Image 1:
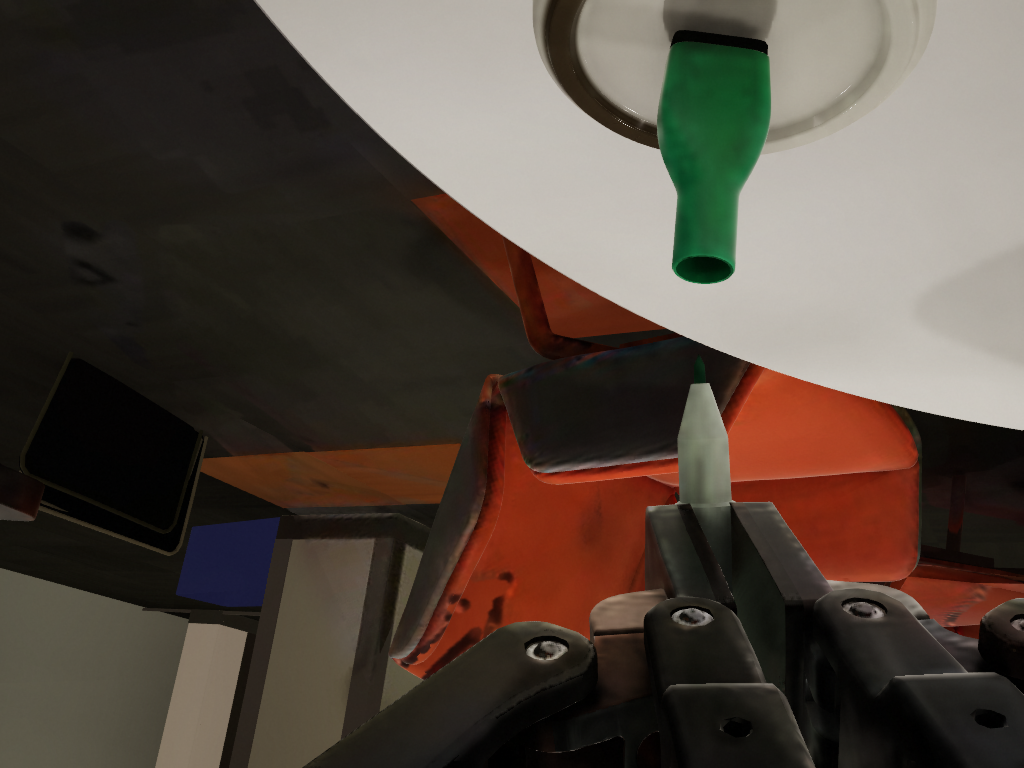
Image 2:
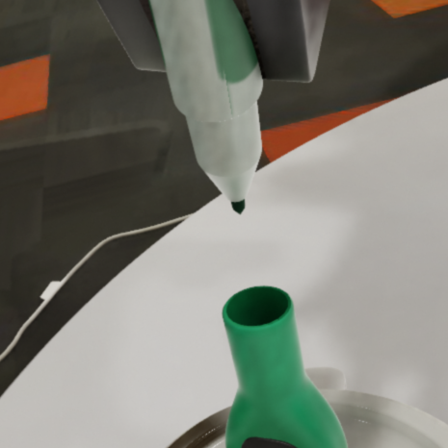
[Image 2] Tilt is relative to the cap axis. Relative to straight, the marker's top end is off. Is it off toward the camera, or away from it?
toward

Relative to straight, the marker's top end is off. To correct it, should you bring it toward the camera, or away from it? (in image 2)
away
